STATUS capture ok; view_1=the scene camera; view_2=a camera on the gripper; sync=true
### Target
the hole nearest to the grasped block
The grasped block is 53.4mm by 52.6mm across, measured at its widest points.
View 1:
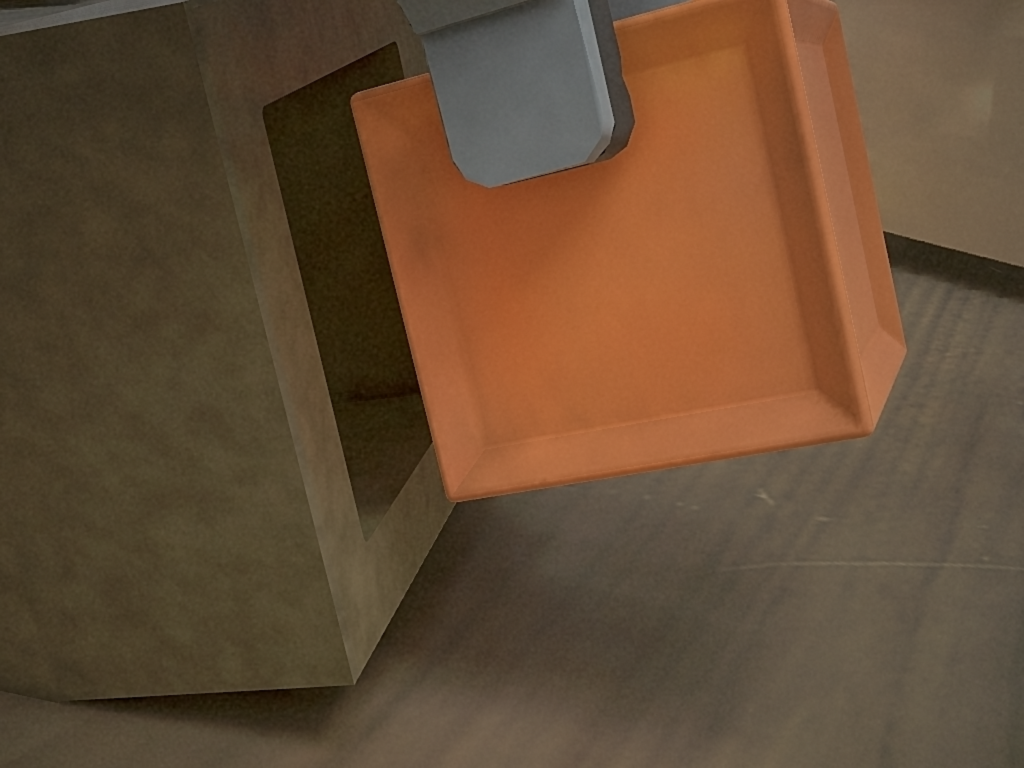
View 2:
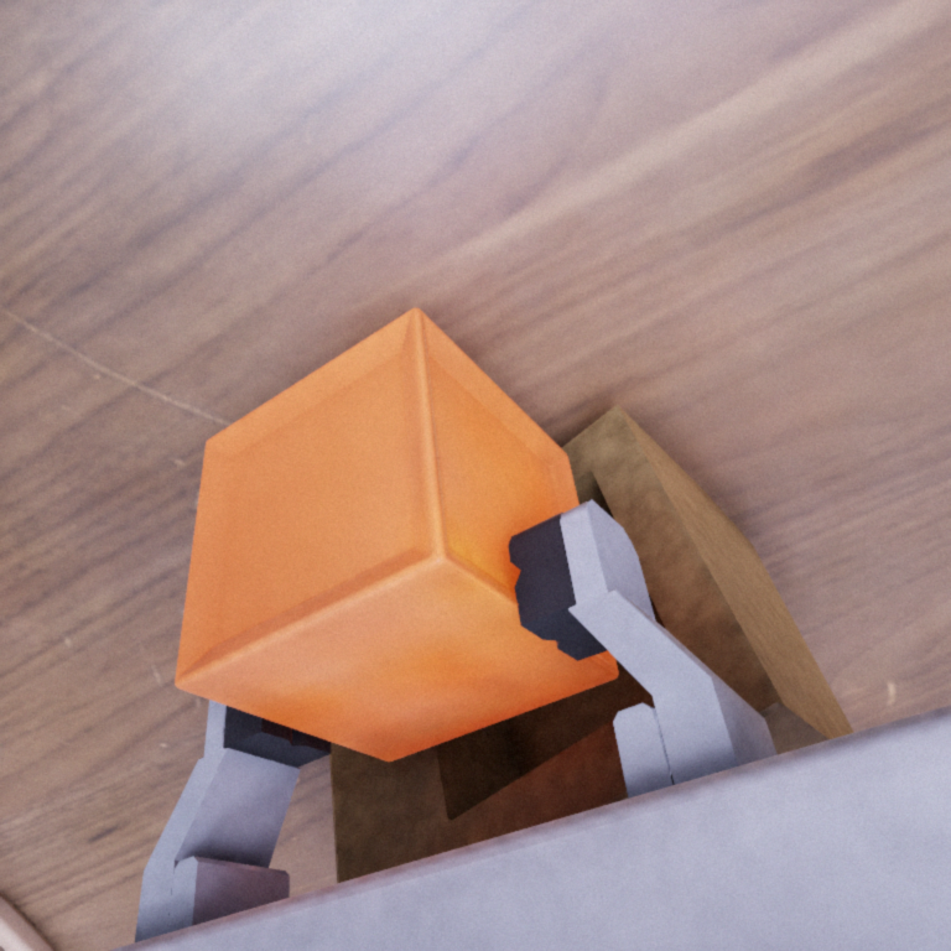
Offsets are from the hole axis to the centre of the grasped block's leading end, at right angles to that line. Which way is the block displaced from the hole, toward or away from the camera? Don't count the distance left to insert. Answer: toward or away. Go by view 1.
away

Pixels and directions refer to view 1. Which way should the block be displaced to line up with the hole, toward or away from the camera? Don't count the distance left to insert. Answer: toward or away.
toward

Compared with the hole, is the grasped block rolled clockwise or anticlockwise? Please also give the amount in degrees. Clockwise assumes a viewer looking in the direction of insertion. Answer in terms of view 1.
10° clockwise

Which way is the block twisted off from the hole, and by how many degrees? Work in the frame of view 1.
Clockwise, 10°

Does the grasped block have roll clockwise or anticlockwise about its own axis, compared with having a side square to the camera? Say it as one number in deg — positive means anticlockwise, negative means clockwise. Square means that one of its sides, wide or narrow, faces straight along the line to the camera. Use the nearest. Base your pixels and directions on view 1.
+3

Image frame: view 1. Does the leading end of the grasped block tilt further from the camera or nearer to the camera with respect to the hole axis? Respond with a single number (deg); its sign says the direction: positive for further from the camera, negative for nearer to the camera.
+6

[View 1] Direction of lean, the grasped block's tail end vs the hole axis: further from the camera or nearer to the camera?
Nearer

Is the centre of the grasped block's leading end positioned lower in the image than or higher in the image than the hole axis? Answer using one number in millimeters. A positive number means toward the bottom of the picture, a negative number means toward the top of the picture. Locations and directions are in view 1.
+2.4

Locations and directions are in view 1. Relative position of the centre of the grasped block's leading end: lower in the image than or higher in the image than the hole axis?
Lower
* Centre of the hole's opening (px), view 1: (382, 271)
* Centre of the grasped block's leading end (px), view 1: (470, 277)
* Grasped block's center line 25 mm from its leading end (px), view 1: (638, 240)
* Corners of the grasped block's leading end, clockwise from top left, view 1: (344, 94), (491, 91), (566, 416), (445, 505)
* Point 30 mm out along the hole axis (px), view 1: (587, 244)
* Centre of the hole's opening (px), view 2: (524, 633)
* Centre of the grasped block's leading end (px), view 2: (482, 603)
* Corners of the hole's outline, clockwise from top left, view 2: (411, 605), (591, 469), (686, 673), (448, 822)
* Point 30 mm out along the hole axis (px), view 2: (430, 576)
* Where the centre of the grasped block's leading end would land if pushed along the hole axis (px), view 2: (518, 626)
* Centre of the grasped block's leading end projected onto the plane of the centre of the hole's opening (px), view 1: (388, 287)
